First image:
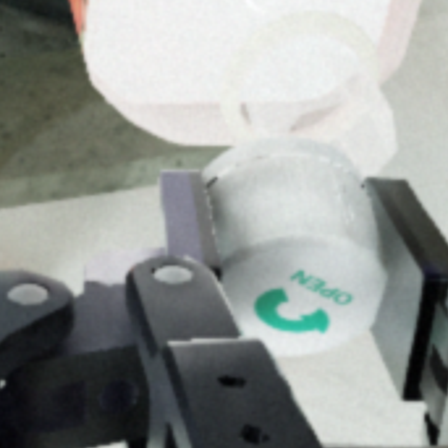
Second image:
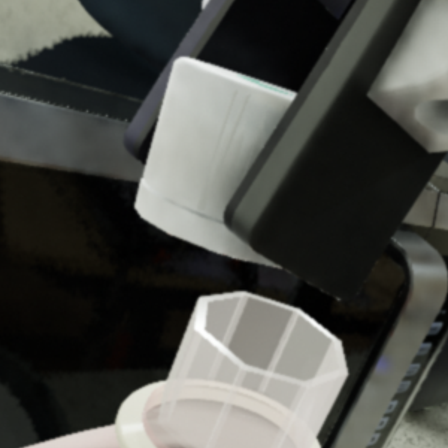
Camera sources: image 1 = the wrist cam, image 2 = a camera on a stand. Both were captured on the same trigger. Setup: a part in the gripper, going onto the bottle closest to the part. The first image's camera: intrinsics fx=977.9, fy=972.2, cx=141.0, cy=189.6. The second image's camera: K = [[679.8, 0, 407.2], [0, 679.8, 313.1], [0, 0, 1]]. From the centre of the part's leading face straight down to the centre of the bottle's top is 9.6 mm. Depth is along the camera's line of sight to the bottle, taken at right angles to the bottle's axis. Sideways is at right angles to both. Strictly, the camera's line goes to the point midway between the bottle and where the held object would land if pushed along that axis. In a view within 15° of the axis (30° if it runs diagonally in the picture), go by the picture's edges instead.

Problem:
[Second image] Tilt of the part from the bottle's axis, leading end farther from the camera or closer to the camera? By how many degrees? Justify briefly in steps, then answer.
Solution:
If it were straight, the part would be seen about 69° from end-on
It's seen about 75° from end-on
Its rear end leans 75 - 69 = 6° farther from the camera, so its leading end points closer to the camera
Final answer: 6° closer
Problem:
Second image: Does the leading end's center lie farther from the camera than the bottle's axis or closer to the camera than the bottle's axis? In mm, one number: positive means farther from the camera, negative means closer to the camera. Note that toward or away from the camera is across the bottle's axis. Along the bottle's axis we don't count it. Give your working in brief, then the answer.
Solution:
The second image: leading end at x=242, y=237, bottle at x=273, y=335
The first image: leading end at x=275, y=202, bottle at x=332, y=150
Let g be the gap along the axis, d the offset away from the second image's camera, and s the offset to the right in the second image
s ≈ -10.1 mm
In the second image it looks 12.1 mm out along the axis: 0.89 g + 0.46 d + 0.02 s = 12.1
In the first image it looks 4.2 mm out along the axis: 0.68 g - 0.66 d - 0.31 s = 4.2
Solving: g = 9.6 mm, d = 8.2 mm
Final answer: 8.2
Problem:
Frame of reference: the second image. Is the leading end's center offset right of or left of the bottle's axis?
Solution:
left
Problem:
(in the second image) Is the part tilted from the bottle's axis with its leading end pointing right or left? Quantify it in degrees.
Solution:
6° right
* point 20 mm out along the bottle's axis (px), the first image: x=366, y=224
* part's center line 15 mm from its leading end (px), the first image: x=284, y=264
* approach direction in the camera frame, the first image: [-0.14, -0.65, 0.74]
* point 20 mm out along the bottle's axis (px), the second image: x=325, y=220
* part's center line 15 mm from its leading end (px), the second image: x=268, y=143
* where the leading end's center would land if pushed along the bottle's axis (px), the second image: x=221, y=289
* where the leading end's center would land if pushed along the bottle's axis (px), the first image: x=262, y=167
